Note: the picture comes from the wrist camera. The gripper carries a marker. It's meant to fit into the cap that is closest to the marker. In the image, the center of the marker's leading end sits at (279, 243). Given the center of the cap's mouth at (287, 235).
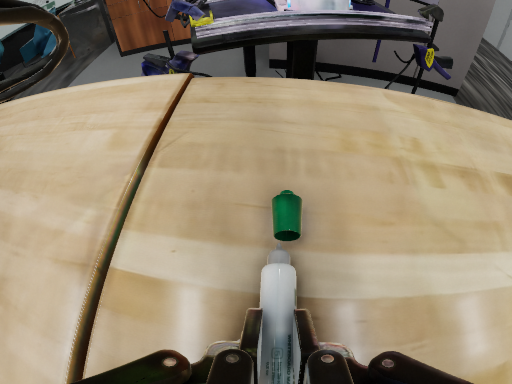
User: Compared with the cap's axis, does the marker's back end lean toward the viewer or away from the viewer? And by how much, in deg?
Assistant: 5.0° toward
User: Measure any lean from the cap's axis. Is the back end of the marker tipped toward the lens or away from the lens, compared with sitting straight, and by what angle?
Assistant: Toward the lens, 5.0°
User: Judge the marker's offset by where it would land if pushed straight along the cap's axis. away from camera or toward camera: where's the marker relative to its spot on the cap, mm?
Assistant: away from camera, 2 mm
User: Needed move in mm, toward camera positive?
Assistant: 2 mm
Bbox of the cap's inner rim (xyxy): [274, 230, 299, 241]
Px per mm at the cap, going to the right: 1.9
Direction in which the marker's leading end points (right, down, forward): [0.05, -0.78, 0.63]
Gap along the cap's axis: 3 mm
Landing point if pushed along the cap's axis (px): (279, 237)
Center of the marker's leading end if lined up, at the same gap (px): (287, 241)
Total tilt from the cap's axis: 5.0°
